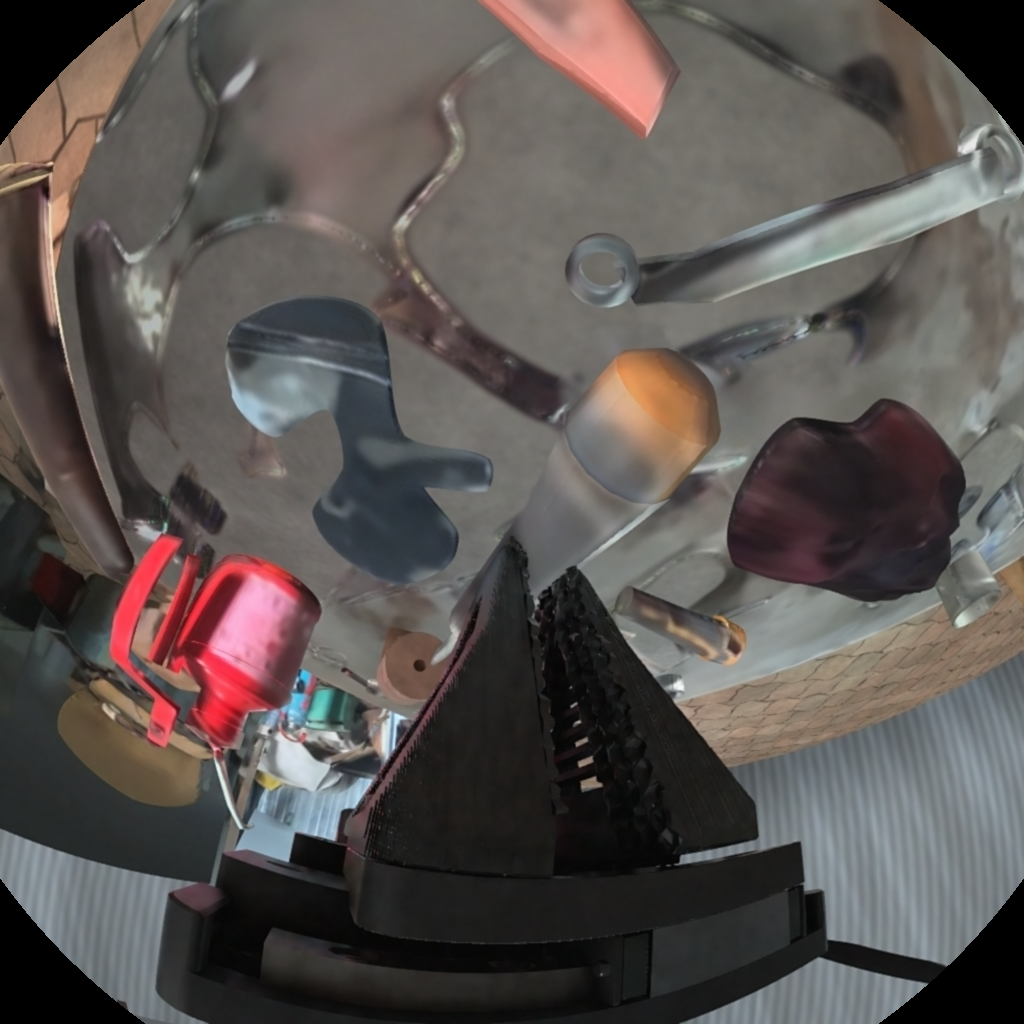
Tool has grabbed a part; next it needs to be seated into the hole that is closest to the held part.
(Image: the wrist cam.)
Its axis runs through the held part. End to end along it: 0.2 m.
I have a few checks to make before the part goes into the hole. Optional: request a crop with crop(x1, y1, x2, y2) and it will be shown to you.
crop(380, 610, 480, 710)
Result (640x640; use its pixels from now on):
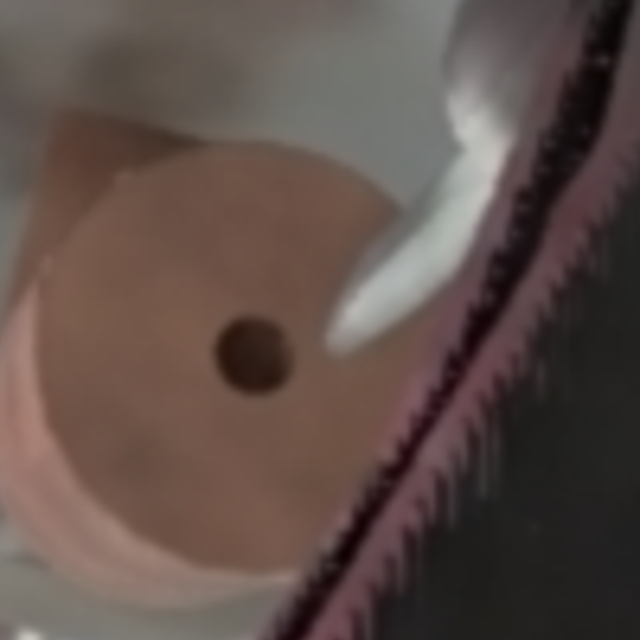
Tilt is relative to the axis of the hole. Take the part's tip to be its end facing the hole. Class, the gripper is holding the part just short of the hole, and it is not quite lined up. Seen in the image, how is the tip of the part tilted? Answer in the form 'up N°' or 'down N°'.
down 4.6°
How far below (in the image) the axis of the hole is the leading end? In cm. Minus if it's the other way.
0.08
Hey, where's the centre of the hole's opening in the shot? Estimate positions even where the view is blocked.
[254, 356]
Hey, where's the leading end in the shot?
[337, 339]
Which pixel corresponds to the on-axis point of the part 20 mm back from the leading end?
[392, 284]
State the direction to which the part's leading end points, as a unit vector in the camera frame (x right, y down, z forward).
[-0.37, 0.52, 0.76]
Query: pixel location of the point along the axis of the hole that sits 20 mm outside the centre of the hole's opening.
[295, 324]
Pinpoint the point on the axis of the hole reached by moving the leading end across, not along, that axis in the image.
[293, 325]
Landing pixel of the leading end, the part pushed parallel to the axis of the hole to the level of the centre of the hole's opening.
[295, 369]
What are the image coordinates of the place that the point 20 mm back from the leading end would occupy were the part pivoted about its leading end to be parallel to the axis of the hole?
[389, 303]
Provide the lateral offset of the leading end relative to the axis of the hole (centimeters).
0.39
